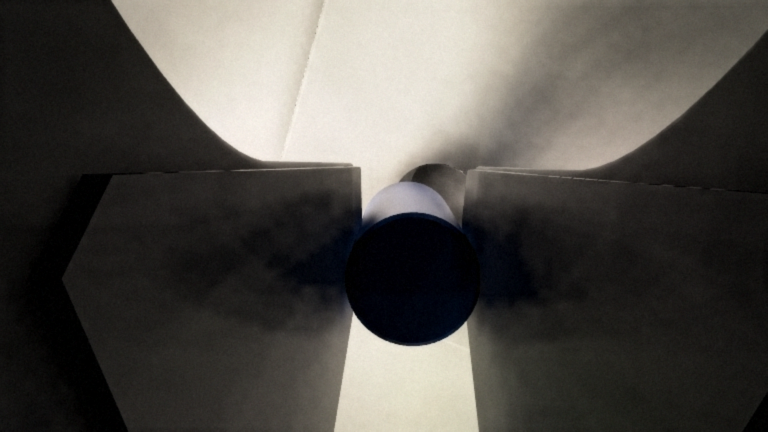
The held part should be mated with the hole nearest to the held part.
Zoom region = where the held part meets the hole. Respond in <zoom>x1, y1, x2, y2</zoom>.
<zoom>130, 12, 550, 432</zoom>
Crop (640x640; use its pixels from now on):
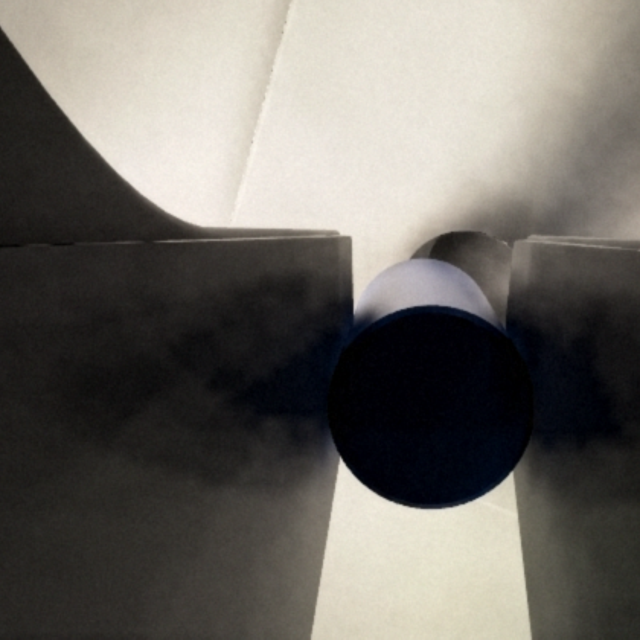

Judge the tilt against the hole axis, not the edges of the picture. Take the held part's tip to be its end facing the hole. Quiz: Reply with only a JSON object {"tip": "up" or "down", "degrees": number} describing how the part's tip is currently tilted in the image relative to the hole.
{"tip": "down", "degrees": 6}

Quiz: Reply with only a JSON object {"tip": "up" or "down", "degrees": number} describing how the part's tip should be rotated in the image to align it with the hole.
{"tip": "up", "degrees": 6}

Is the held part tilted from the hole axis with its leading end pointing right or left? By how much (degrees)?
15 degrees left

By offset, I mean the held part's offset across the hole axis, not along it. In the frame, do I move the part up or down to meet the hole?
up

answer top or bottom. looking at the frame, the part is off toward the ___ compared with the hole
bottom

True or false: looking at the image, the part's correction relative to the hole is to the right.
True

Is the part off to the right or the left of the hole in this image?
The left

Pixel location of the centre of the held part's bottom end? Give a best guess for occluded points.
(422, 326)

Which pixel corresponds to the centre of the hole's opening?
(467, 301)

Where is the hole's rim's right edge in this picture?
(538, 306)

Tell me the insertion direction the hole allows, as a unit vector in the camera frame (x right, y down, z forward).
[0.27, -0.22, 0.94]

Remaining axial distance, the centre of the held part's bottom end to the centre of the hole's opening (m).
0.0044 m

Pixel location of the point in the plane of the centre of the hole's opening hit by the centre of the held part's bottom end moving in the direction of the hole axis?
(431, 318)
